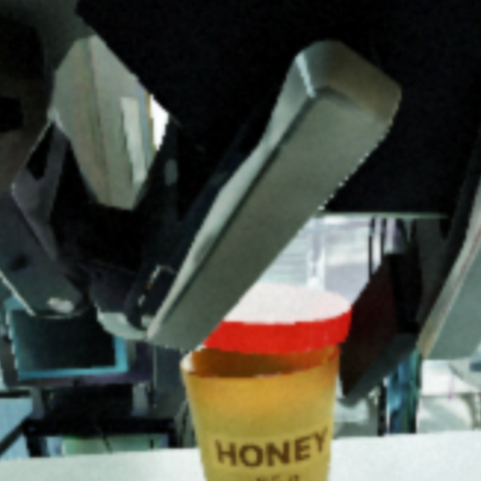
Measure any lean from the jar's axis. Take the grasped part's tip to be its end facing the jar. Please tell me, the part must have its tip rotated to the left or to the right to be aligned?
To the right.
